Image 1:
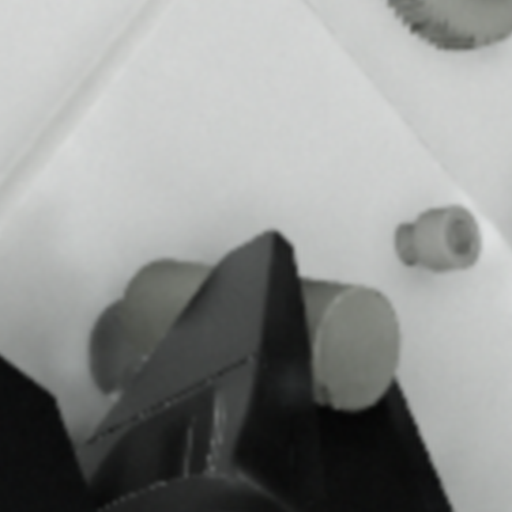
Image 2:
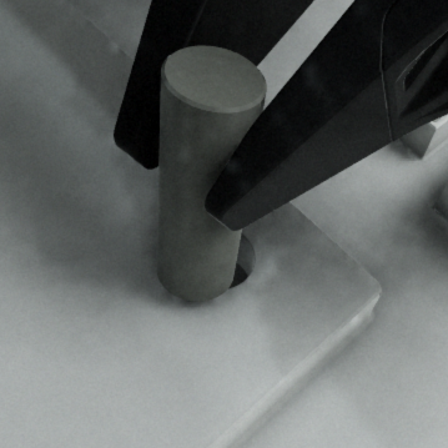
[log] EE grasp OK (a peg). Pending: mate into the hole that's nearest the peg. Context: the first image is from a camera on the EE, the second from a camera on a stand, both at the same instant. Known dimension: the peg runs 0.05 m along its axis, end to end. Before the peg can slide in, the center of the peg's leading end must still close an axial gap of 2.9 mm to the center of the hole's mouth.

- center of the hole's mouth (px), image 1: (133, 349)
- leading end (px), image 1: (160, 307)
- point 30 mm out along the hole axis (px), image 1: (247, 345)
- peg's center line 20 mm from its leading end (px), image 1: (230, 321)
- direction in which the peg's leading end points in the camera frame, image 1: [-0.65, 0.11, 0.75]
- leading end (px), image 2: (195, 272)
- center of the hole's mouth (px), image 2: (216, 256)
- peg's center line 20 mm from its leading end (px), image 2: (202, 207)
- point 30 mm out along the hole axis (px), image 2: (221, 172)
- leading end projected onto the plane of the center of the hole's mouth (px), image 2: (195, 278)
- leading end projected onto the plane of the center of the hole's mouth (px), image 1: (150, 308)
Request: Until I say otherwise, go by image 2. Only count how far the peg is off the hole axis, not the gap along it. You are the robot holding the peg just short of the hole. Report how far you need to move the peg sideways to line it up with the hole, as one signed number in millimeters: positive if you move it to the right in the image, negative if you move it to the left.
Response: +4 mm
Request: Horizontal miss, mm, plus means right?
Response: -4 mm
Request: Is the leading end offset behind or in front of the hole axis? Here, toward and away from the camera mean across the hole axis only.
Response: in front
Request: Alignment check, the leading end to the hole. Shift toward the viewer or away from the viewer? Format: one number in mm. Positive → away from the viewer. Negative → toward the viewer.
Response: 6
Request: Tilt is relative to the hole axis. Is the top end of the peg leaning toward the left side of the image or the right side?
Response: Right side
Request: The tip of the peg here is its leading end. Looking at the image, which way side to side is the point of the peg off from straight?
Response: Left
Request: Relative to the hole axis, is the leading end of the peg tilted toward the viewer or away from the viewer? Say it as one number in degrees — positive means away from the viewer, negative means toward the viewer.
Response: -8
